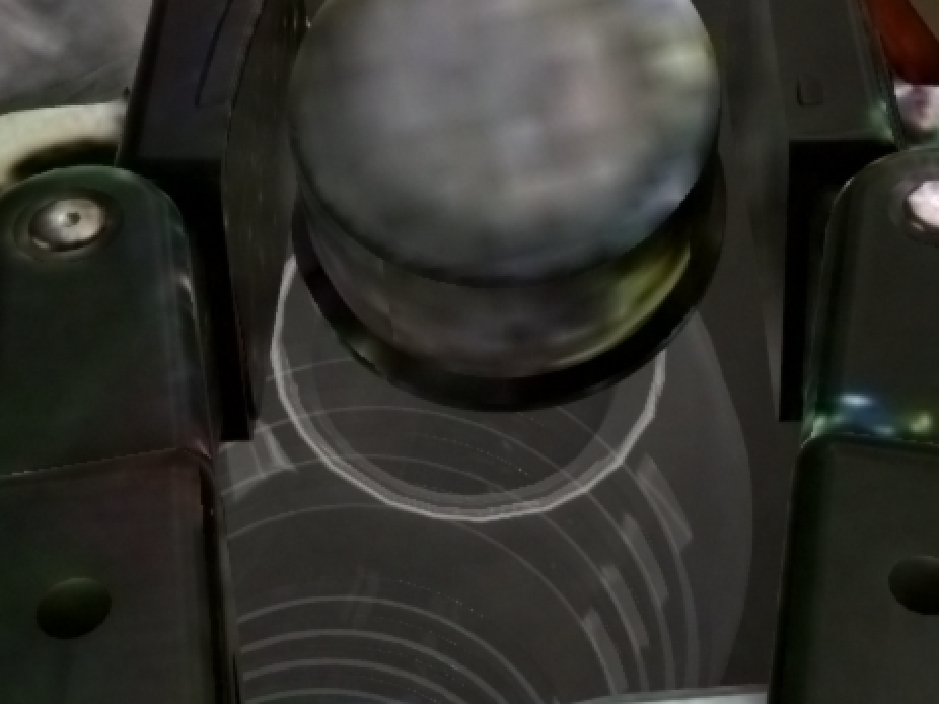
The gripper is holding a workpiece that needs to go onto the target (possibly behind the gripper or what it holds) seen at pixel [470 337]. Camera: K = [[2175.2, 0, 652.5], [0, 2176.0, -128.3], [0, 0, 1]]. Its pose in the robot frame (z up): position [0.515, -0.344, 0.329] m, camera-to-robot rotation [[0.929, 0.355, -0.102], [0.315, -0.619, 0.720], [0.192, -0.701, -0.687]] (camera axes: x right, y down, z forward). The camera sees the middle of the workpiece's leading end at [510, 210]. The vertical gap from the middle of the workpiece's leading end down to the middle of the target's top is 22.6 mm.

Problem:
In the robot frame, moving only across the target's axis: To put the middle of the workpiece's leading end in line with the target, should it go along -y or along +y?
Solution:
+y
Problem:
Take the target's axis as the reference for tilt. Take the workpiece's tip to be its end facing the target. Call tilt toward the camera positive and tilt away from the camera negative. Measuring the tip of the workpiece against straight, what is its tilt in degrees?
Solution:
-11°
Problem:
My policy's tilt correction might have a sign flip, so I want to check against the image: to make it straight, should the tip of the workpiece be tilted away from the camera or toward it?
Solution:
The tip should be tilted toward the camera.
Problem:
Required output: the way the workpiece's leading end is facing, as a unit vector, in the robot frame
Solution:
[0.11, 0.20, -0.97]
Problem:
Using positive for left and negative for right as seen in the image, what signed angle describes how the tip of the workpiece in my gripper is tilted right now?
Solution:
-8°
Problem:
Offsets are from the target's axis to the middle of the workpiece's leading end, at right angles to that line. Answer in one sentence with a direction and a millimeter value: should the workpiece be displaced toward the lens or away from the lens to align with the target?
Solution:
It should be displaced 3.5 mm away from the lens.
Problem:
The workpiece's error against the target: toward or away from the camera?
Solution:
Toward
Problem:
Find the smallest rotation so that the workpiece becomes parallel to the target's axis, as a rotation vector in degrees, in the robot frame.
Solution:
[-12, 6, 0]
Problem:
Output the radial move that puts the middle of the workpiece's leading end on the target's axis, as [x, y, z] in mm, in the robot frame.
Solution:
[-1.2, 3.3, 0.0]
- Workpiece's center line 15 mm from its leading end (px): [503, 107]
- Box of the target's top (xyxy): [247, 160, 687, 542]
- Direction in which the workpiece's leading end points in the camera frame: [-0.02, 0.59, 0.80]
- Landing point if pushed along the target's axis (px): [469, 374]
